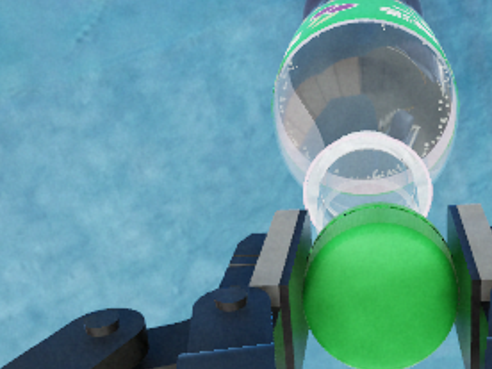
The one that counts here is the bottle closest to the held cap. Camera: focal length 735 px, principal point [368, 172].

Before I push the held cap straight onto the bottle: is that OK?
Not yet. Tilt the held cap's tail end 13 deg further from the camera, pivoting on its leading end. Shift the held cap 2.1 mm to the left. Then push it straight on.
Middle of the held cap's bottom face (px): [379, 273]
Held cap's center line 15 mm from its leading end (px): [380, 298]
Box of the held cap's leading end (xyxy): [307, 202, 452, 341]
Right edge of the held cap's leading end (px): [453, 270]
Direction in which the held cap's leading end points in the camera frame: [0.00, -0.19, 0.98]
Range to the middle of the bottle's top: 17.4 cm
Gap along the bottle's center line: 21.4 mm
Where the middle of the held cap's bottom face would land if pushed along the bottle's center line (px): [377, 224]
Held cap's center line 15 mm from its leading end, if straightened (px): [381, 315]
